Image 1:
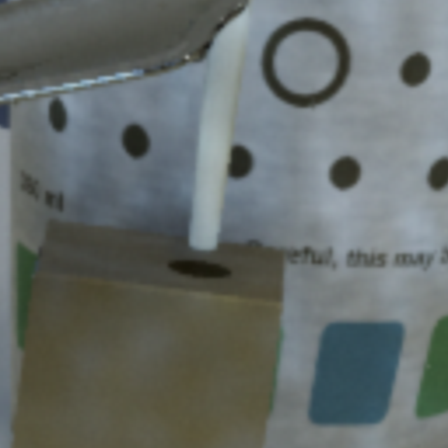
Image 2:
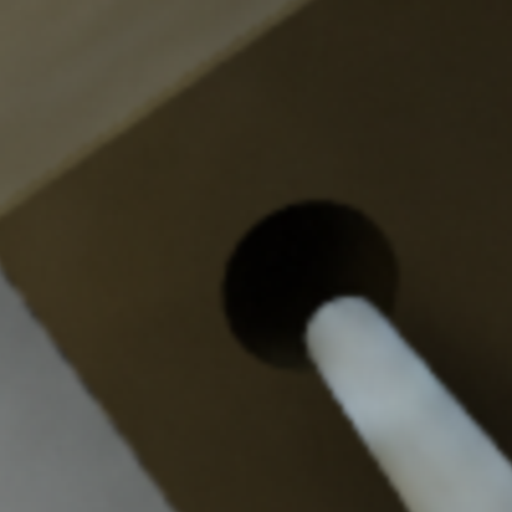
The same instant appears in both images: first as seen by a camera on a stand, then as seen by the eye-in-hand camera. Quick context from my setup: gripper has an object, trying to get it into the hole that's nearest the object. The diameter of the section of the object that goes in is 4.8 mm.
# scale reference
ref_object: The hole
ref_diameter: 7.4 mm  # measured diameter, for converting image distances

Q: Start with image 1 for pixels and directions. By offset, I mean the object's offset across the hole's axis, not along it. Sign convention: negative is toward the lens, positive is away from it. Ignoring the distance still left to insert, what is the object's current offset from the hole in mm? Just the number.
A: 1.5
